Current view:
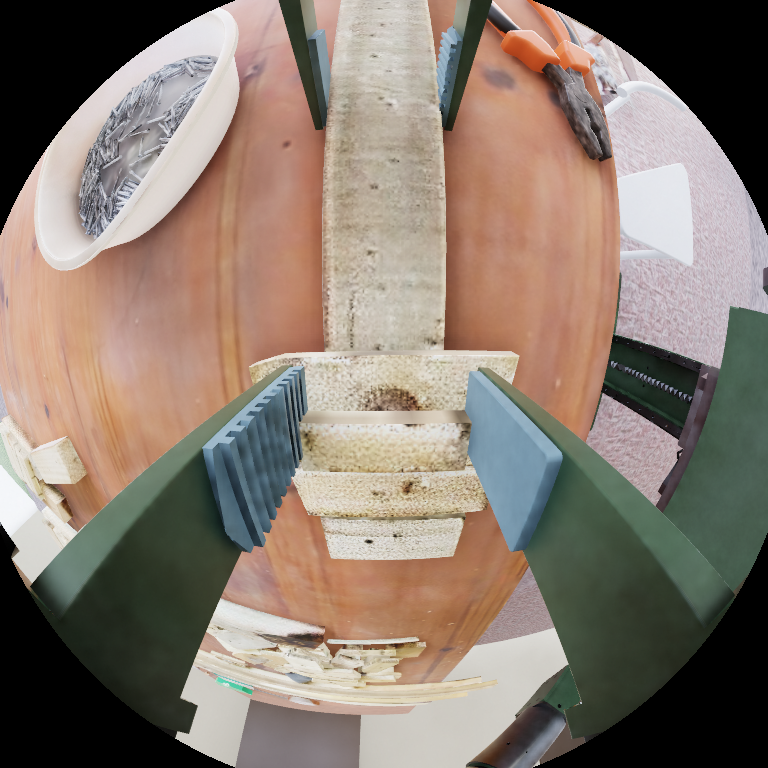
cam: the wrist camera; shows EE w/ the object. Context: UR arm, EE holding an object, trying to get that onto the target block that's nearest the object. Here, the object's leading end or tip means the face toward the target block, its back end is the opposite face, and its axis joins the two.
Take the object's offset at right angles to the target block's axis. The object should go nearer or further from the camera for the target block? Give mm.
Further, 5.0 mm.

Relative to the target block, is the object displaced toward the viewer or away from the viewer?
Toward the viewer
